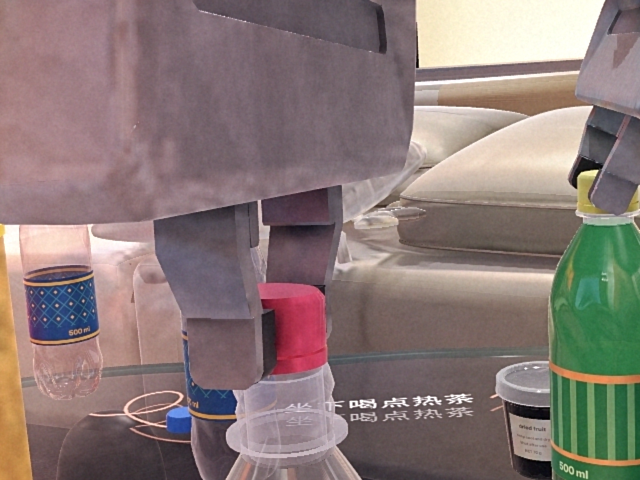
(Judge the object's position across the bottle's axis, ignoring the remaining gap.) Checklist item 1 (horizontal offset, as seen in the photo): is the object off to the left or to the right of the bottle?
Left
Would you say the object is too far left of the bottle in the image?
Yes
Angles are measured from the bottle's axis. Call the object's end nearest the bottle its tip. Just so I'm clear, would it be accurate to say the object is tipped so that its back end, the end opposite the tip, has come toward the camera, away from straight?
No
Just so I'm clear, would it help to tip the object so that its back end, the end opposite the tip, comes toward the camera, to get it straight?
Yes
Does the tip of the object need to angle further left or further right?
Further right
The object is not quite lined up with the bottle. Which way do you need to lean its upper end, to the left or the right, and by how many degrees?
To the left, 3°
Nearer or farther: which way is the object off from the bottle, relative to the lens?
Farther
